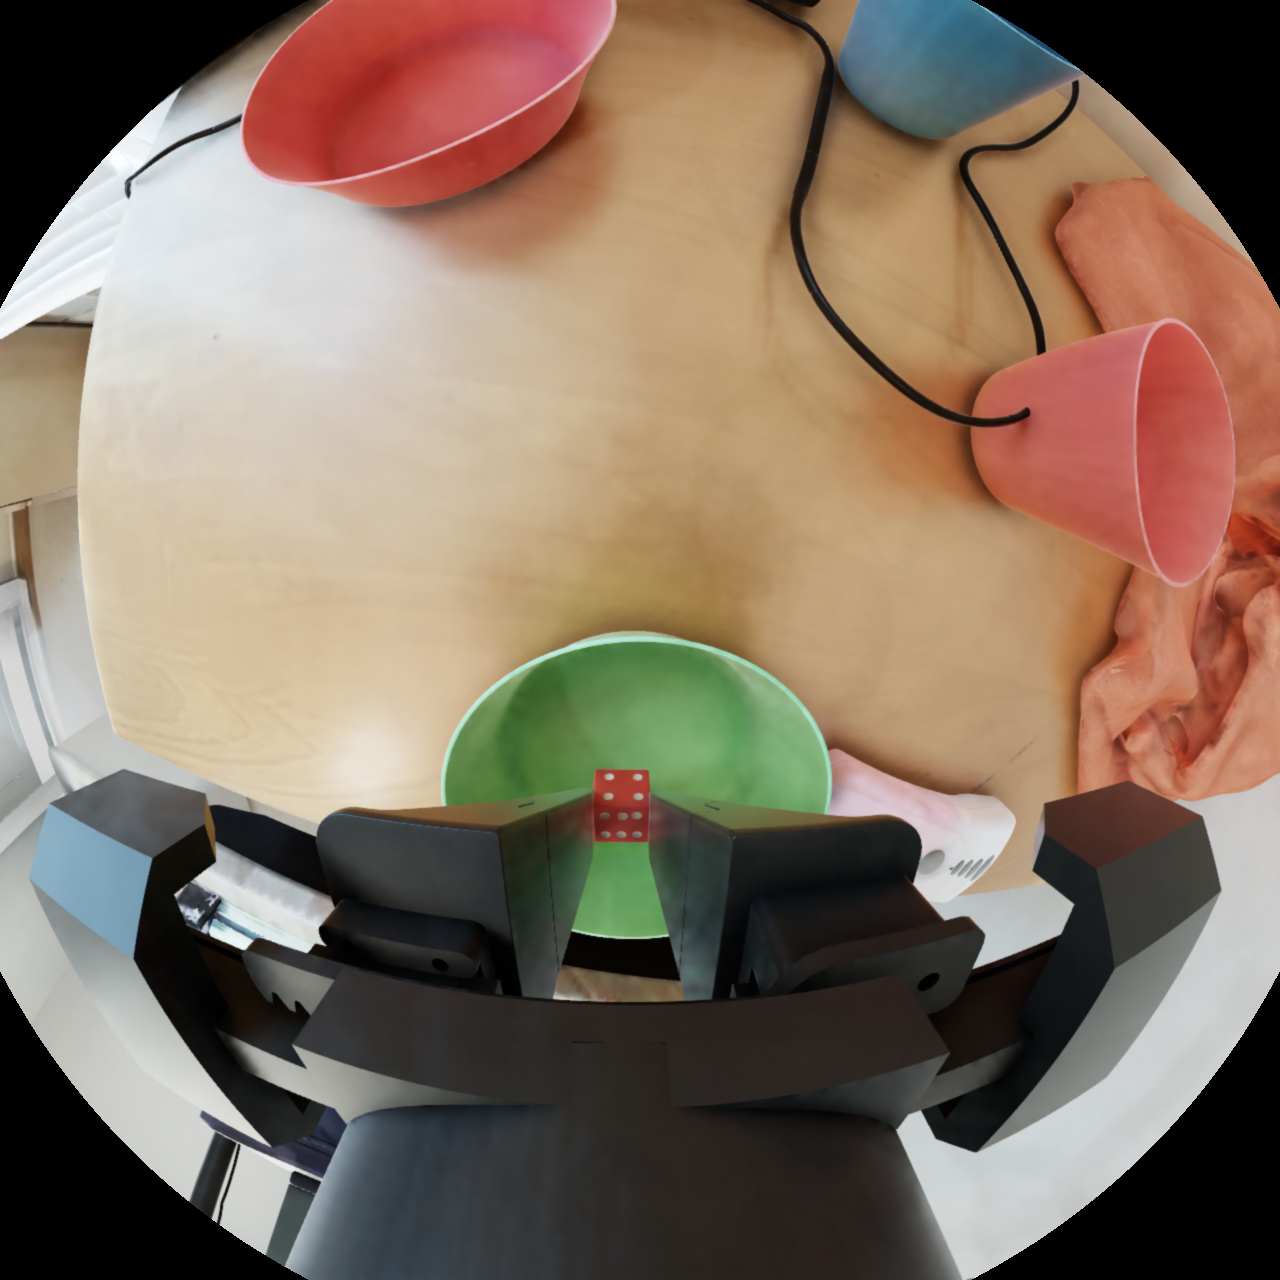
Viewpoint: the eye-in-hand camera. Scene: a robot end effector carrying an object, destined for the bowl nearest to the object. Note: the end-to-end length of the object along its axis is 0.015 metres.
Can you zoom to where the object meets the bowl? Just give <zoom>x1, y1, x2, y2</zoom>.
<zoom>280, 480, 960, 1160</zoom>
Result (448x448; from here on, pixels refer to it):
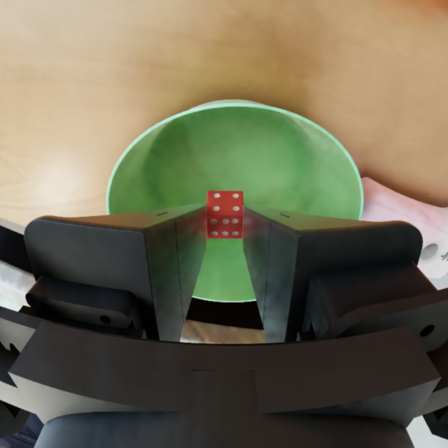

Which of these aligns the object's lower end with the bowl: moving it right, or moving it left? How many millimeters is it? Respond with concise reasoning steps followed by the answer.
Leading end at (225, 202), bowl at (235, 226)
Gap along the axis ≈ 1.7 mm
Pushed straight in, it lands at (225, 200)
Its miss has a component of 10.1 px left
Scale that way ≈ 2.28 px/mm
Offset = 10.1 / 2.28 = 4.4 mm
Answer: Right, 4.4 mm

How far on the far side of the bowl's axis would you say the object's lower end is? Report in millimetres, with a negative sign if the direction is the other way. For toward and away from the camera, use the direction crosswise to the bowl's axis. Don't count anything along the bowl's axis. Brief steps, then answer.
Leading end at (225, 202), bowl at (235, 226)
Gap along the axis ≈ 1.7 mm
Pushed straight in, it lands at (225, 200)
Its miss has a component of 27.1 px toward the camera
Scale that way ≈ 1.72 px/mm
Offset = 27.1 / 1.72 = 15.8 mm
Answer: -15.8

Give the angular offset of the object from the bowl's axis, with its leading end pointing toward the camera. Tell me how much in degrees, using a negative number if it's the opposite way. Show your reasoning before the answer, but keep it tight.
Leading end at (225, 202)
10 mm back along its center line: (224, 219)
If it were straight, that would be at (225, 217)
The difference has a component of 1.8 px away from the camera
At about 1.88 px/mm, that's 1.8 / 1.88 = 1.0 mm
Its back end leans asin(1.0 / 10) = 6° that way, so its leading end points toward the camera
Answer: 6
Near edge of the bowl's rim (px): (233, 105)
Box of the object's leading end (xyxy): [207, 189, 243, 214]
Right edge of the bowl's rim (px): (358, 217)
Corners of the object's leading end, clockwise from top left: (207, 189), (243, 189), (242, 214), (208, 214)
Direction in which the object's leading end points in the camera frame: [-0.02, -0.44, 0.90]
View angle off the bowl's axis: 42°
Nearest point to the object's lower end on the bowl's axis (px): (236, 229)
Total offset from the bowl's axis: 16.3 mm
